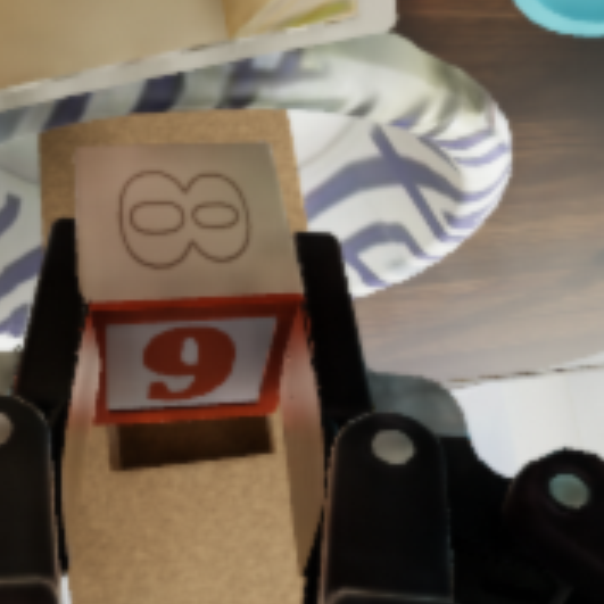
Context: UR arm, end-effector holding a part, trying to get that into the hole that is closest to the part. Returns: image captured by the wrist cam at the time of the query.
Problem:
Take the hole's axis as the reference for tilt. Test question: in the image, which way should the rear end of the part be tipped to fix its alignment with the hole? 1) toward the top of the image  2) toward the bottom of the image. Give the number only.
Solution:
2

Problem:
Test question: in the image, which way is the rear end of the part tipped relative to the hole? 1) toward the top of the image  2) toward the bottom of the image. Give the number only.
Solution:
1

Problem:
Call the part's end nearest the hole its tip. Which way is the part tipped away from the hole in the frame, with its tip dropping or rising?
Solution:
dropping

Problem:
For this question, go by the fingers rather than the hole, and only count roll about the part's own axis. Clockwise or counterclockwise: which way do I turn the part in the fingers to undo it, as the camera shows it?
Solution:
clockwise

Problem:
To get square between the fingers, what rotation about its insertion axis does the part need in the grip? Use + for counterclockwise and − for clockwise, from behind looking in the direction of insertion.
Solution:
-8°

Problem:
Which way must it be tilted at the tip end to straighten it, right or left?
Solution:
right
